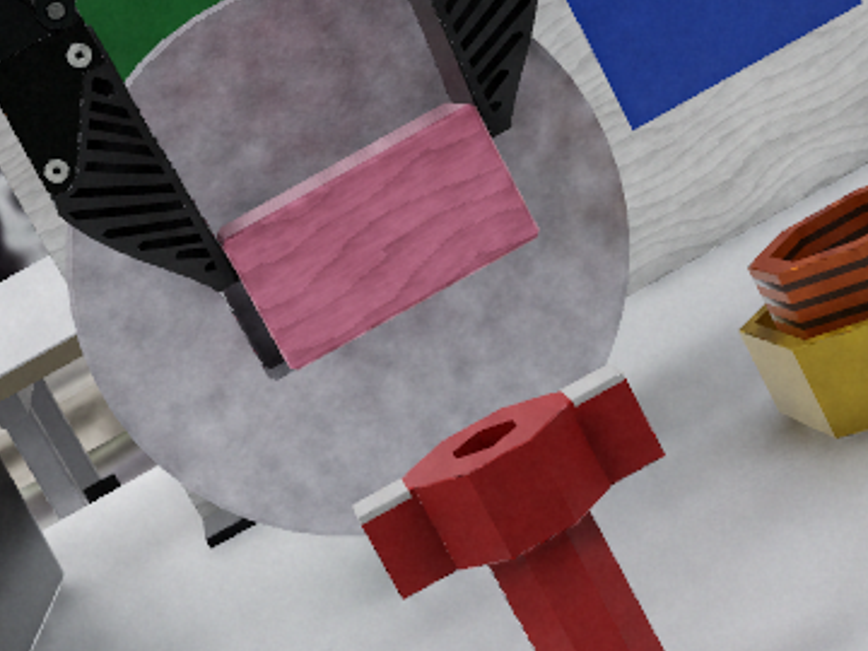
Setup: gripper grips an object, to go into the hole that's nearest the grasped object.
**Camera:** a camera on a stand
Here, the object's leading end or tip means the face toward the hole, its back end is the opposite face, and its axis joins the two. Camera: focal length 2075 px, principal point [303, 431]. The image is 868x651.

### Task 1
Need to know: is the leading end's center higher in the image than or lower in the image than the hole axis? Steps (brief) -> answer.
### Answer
Leading end at [365, 228], hole at [351, 260]
Gap along the axis ≈ 27.2 mm
Pushed straight in, it lands at [353, 219]
Its miss has a component of 40.3 px up in the image
Scale that way ≈ 3.97 px/mm
Offset = 40.3 / 3.97 = 10.2 mm
Answer: higher
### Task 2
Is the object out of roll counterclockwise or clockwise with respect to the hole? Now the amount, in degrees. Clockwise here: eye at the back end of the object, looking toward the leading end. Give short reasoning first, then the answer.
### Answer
Across its leading end, its midline runs from [248, 293] to [482, 163]
Matched to the hole, that would run from [248, 293] to [482, 162]
So it's rolled about 0°
Answer: 0°
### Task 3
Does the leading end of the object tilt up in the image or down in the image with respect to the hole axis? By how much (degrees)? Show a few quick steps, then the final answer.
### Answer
Leading end at [365, 228]
30 mm back along its center line: [380, 237]
If it were straight, that would be at [380, 238]
The difference has a component of 1.4 px up in the image
At about 4.46 px/mm, that's 1.4 / 4.46 = 0.3 mm
Its back end leans asin(0.3 / 30) = 1° that way, so its leading end points down in the image
Answer: 1° down
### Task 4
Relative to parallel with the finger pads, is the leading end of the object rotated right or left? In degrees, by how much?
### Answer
0°
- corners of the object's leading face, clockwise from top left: [213, 230], [449, 99], [515, 225], [282, 355]
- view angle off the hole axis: 8°
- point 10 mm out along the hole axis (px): [355, 263]
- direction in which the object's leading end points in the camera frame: [-0.09, -0.16, 0.98]
